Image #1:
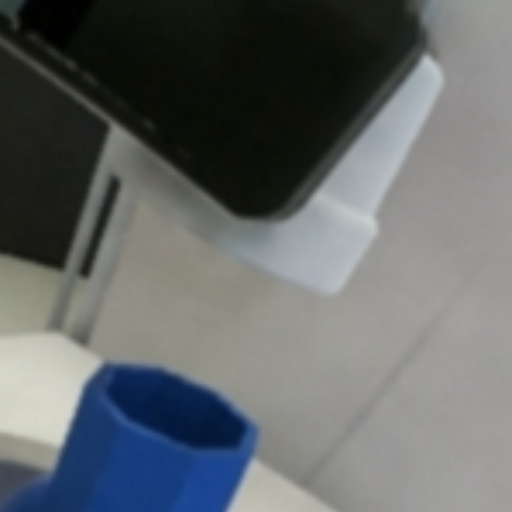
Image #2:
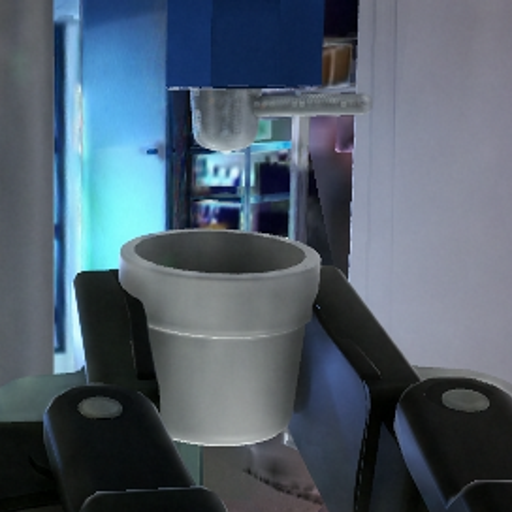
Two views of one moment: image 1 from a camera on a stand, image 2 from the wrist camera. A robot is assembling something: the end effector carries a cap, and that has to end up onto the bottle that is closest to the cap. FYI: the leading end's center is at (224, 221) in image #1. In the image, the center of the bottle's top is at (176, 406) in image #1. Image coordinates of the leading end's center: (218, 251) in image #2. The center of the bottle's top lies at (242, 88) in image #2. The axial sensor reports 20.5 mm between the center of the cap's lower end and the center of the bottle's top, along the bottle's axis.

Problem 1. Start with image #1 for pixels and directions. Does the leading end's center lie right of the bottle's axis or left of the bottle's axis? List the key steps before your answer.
Leading end at (224, 221), bottle at (176, 406)
Gap along the axis ≈ 20.5 mm
Pushed straight on, it lands at (152, 405)
Its miss has a component of 22.1 px left
Scale that way ≈ 9.5 px/mm
Offset = 22.1 / 9.5 = 2.3 mm
Answer: Left
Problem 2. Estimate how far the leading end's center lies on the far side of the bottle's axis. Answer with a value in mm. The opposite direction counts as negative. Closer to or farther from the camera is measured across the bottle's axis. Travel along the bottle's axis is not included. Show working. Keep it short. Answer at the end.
Image #1: leading end at (224, 221), bottle at (176, 406)
Image #2: leading end at (218, 251), bottle at (242, 88)
Let g be the gap along the axis, d the offset away from image #1's camera, and s the offset to the right in image #1
s ≈ -2.3 mm
In image #1 it looks 18.1 mm out along the axis: 0.93 g + 0.37 d + 0.01 s = 18.1
In image #2 it looks -2.5 mm across the axis (right is positive): 1.0 d + 0.04 s = -2.5
Solving: g = 20.4 mm, d = -2.4 mm
Answer: -2.4
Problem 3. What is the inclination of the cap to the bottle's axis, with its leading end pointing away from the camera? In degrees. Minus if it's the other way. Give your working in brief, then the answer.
If it were straight, the cap would be seen about 82° from end-on
It's seen about 80° from end-on
Its rear end leans 82 - 80 = 2° closer to the camera, so its leading end points farther from the camera
Answer: 2
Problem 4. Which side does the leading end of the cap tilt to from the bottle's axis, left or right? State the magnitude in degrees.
Left, 9°
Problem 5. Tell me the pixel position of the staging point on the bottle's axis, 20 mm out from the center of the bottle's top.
(246, 232)
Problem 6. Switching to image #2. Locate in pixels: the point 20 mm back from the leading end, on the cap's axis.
(210, 396)
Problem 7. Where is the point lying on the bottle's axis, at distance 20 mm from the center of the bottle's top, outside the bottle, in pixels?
(239, 245)
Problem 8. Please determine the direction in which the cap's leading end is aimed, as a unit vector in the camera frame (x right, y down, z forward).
[-0.01, -0.95, -0.32]
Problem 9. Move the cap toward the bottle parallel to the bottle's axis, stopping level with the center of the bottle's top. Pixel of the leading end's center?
(222, 88)
